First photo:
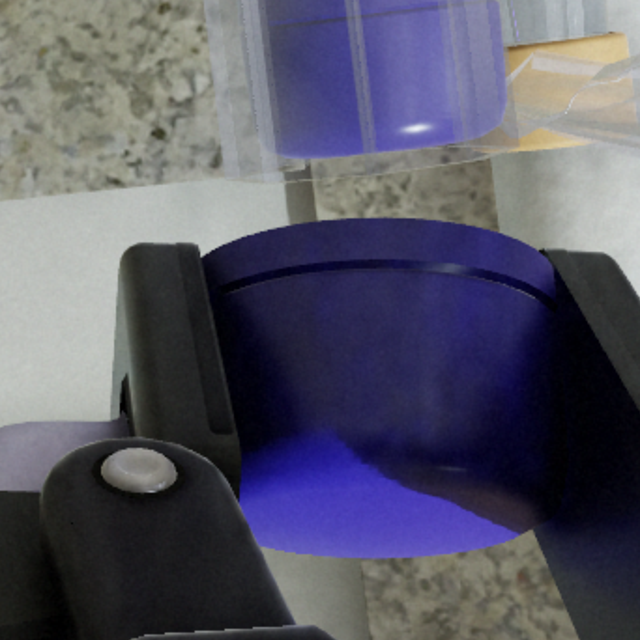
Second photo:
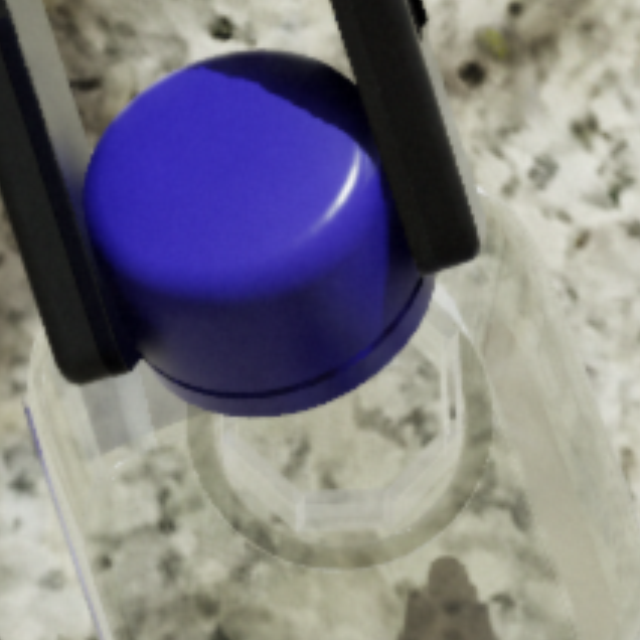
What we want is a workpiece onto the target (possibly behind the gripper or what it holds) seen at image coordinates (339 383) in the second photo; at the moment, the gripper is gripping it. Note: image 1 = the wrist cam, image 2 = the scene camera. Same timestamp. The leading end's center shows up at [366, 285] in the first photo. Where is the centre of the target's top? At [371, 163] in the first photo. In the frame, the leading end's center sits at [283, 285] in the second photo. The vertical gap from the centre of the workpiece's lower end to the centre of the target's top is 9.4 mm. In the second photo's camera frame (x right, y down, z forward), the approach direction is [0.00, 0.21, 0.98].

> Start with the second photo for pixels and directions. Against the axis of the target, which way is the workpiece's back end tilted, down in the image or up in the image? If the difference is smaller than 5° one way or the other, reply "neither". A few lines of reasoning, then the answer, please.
Leading end at [283, 285]
20 mm back along its center line: [224, 160]
If it were straight, that would be at [280, 237]
The difference has a component of 82.7 px up in the image
At about 10.56 px/mm, that's 82.7 / 10.56 = 7.8 mm
Its back end leans asin(7.8 / 20) = 23° that way, so its leading end points down in the image
=> up

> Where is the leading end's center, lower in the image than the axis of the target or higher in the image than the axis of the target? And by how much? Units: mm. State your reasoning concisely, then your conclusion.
Leading end at [283, 285], target at [339, 383]
Gap along the axis ≈ 9.4 mm
Pushed straight on, it lands at [284, 306]
Its miss has a component of 77.0 px up in the image
Scale that way ≈ 9.93 px/mm
Offset = 77.0 / 9.93 = 7.8 mm
=> 7.8 mm higher

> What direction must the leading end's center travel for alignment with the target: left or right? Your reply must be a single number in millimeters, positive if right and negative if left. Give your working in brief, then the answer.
Leading end at [283, 285], target at [339, 383]
Gap along the axis ≈ 9.4 mm
Pushed straight on, it lands at [284, 306]
Its miss has a component of 55.0 px left
Scale that way ≈ 10.15 px/mm
Offset = 55.0 / 10.15 = 5.4 mm
=> 5.4

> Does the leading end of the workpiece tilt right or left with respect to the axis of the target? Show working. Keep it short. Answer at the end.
Leading end at [283, 285]
20 mm back along its center line: [224, 160]
If it were straight, that would be at [280, 237]
The difference has a component of 57.3 px left
At about 10.88 px/mm, that's 57.3 / 10.88 = 5.3 mm
Its back end leans asin(5.3 / 20) = 15° that way, so its leading end points right
=> right
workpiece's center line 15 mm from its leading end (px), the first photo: [374, 462]
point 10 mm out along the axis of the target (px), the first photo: [384, 276]
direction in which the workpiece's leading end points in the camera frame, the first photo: [0.02, -0.89, 0.45]
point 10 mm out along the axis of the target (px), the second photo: [339, 363]
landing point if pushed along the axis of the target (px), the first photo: [353, 174]

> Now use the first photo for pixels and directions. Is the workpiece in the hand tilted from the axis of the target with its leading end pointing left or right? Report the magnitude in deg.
4° right

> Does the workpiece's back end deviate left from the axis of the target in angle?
yes
